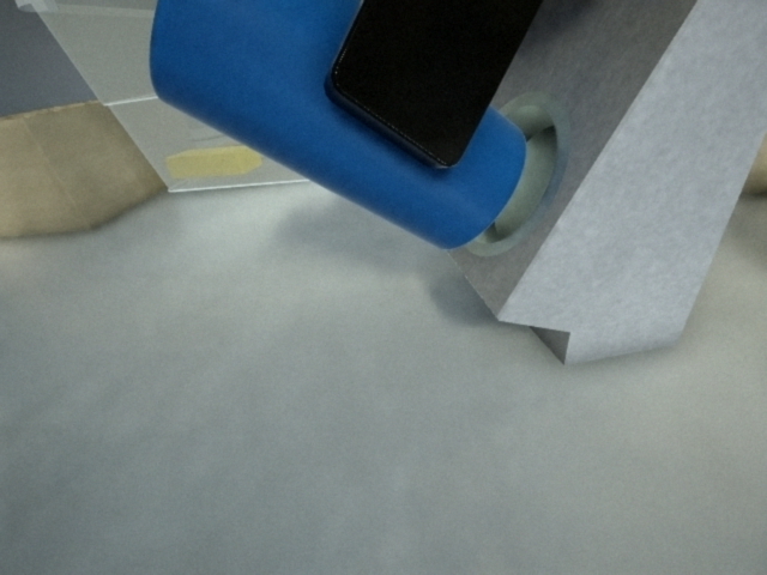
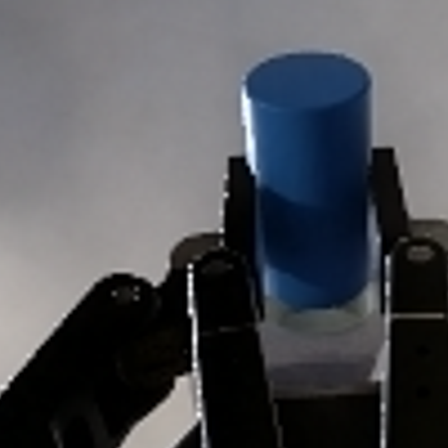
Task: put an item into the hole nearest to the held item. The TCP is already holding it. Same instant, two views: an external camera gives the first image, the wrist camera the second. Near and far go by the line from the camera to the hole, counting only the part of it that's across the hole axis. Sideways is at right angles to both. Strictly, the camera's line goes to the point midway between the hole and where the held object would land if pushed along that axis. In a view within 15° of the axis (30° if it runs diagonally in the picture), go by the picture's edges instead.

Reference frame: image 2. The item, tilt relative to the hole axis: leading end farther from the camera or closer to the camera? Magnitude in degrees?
13° farther

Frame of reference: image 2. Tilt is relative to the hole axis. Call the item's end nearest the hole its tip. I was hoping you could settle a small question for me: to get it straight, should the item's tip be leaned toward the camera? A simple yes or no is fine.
Yes

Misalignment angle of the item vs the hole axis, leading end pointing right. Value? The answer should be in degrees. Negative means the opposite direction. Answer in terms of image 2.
-1

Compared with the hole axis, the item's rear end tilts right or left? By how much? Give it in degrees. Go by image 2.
1° right

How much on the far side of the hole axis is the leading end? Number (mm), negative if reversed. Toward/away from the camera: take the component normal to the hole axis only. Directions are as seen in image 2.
4.4

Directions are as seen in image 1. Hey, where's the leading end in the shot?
(473,190)

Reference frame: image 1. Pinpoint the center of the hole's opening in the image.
(500,177)

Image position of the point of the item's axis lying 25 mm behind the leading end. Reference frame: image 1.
(374,126)

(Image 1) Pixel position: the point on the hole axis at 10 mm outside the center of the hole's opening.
(462,163)

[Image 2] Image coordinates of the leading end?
(316,275)

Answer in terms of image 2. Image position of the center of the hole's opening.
(318,302)

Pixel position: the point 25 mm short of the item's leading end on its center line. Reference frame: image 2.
(312,197)

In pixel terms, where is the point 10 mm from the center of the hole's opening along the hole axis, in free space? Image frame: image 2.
(316,268)

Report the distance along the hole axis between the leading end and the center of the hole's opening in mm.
5.7 mm

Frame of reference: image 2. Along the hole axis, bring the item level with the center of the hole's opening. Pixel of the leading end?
(318,294)

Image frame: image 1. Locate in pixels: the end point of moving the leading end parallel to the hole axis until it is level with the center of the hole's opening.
(494,197)

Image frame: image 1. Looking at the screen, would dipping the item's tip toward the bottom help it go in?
No

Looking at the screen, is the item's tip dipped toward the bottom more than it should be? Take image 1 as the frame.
Yes
